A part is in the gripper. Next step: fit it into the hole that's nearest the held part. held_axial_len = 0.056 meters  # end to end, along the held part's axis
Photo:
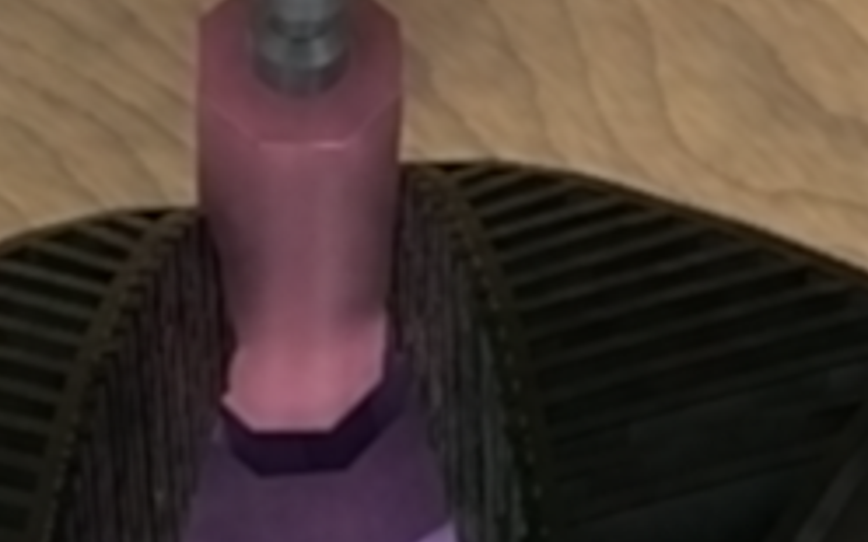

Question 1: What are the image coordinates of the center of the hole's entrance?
x=300, y=379
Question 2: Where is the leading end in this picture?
x=289, y=346
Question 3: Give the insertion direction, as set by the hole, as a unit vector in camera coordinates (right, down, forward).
[0.15, 0.65, 0.74]
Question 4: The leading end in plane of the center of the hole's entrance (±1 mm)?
no
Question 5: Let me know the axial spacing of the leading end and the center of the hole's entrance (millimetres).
4 mm
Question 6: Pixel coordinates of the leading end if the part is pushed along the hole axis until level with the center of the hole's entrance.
x=297, y=375
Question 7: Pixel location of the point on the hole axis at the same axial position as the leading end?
x=292, y=350
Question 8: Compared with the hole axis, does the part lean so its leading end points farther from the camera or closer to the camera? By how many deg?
farther, 5°
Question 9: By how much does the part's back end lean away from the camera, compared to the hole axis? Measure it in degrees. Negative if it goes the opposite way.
-5
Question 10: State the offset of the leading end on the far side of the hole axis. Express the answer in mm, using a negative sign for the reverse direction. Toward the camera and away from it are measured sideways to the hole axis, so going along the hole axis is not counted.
0
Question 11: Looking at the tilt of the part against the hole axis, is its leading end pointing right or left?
left
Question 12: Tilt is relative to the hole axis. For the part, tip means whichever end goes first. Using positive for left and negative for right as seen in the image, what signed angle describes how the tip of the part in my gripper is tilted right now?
8°
